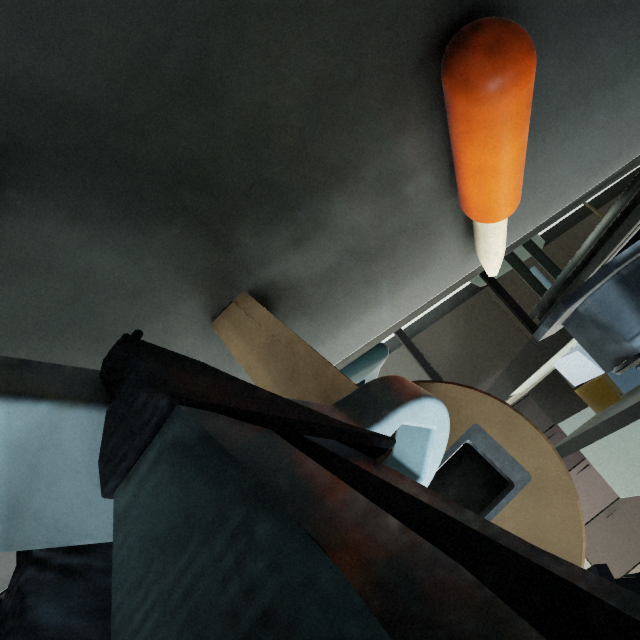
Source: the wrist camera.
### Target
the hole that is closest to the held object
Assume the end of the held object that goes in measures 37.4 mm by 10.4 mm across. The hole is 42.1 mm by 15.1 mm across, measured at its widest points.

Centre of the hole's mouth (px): (430,523)
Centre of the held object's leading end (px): (418,463)
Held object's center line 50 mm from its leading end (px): (279,461)
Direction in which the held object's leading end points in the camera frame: [0.62, 0.20, 0.76]
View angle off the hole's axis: 5.5 degrees
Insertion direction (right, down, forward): [0.22, 0.24, 0.95]

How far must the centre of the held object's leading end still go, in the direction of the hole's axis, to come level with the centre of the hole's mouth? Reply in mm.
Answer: Can't tell exactly from nearly end-on: probably 0 to 7 mm. A look from the side would help.
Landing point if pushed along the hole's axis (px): (419,463)
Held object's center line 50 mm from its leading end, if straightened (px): (401,461)
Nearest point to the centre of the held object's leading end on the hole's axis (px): (429,524)

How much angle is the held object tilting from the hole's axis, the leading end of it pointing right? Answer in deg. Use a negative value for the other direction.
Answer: 25.7

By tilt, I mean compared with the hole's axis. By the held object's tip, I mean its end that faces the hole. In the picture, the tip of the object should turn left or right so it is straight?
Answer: left

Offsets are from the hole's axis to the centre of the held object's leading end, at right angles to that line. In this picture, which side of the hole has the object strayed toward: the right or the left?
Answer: It has strayed toward the left.

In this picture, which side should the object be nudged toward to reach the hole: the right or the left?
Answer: It should be nudged toward the right.

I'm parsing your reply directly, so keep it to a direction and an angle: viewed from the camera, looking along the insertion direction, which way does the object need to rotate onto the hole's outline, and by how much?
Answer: clockwise 12.8°

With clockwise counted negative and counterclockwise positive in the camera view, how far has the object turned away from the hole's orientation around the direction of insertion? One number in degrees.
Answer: +12.8°

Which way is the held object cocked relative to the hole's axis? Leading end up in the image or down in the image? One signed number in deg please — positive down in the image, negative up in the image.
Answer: 0.1

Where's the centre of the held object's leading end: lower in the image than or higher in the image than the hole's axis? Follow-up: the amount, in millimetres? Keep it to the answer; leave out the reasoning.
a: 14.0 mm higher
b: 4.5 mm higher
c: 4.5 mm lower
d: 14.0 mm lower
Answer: a
